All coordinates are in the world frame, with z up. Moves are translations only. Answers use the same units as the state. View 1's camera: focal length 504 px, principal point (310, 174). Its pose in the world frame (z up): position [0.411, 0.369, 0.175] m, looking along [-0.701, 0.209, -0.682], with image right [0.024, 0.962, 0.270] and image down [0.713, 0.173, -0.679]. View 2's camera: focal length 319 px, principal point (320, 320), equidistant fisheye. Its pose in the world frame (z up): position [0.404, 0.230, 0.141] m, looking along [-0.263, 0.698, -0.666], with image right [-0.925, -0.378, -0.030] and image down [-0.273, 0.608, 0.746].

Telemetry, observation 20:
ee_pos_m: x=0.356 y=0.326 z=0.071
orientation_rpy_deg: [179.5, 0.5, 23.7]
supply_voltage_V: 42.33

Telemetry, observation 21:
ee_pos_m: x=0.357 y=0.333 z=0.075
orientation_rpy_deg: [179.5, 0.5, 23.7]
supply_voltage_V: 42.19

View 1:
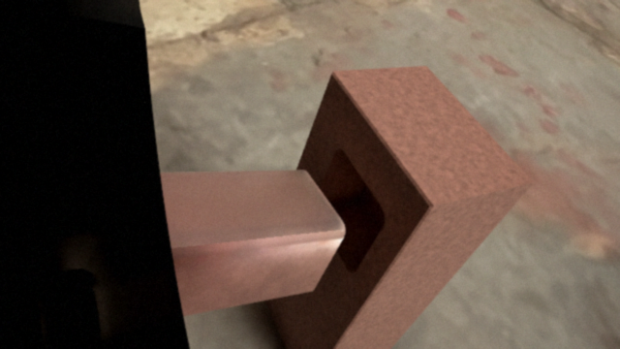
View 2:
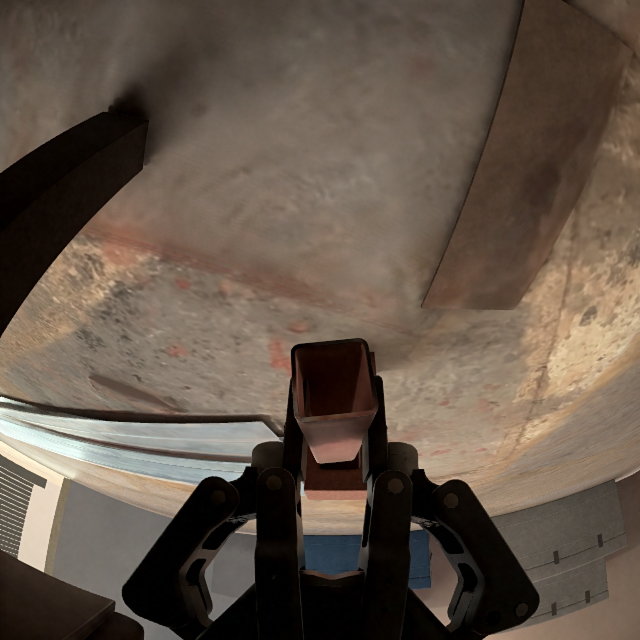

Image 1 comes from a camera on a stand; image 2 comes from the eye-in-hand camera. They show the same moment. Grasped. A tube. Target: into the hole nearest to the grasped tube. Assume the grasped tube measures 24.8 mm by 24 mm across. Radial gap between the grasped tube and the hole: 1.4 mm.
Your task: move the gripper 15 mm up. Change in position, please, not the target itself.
x=0.000 y=0.000 z=0.015

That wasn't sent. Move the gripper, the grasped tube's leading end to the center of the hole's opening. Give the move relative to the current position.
x=-0.009 y=0.011 z=0.000
